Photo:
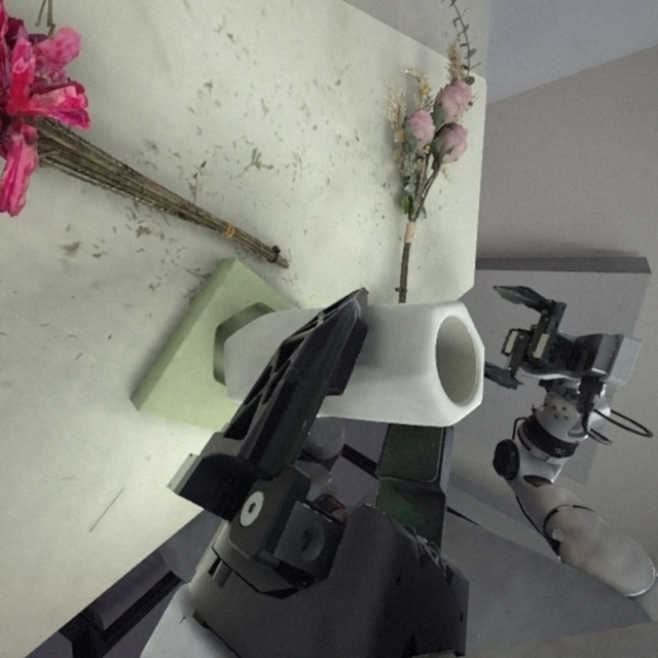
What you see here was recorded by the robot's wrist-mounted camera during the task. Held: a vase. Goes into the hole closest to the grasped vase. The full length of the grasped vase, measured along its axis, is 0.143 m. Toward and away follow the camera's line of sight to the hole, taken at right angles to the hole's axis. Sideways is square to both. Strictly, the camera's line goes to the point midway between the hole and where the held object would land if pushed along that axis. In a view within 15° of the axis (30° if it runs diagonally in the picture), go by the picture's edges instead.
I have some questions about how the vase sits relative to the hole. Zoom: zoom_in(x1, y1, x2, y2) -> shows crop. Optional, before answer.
zoom_in(170, 200, 510, 540)
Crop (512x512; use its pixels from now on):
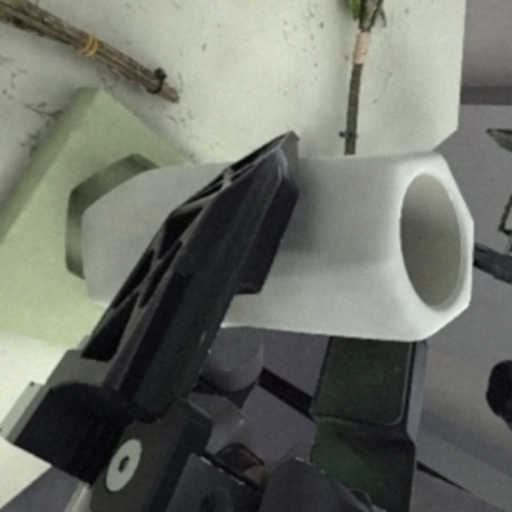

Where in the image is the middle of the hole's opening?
[131, 225]

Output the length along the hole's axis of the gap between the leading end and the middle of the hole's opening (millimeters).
19.8

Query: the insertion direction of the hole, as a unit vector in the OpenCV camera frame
[-0.72, -0.17, 0.68]

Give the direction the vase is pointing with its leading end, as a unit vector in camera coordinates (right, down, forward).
[-0.62, 0.11, 0.77]

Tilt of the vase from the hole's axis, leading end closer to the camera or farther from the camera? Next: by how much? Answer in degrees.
14° farther

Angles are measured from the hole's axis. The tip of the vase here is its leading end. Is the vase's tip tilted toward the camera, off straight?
No.

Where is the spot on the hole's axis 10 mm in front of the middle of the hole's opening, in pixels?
[141, 229]

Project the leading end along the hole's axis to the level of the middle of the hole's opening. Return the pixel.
[130, 237]

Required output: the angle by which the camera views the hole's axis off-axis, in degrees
35

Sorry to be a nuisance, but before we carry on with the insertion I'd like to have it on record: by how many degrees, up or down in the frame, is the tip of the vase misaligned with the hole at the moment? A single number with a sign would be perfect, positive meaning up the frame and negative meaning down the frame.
-12°

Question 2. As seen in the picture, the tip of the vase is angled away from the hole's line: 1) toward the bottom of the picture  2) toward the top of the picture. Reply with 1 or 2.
1

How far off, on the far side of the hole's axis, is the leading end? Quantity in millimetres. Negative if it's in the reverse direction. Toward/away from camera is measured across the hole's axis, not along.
2.8

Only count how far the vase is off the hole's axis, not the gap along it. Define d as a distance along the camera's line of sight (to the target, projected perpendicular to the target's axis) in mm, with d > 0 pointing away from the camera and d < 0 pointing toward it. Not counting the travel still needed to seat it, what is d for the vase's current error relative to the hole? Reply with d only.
2.8
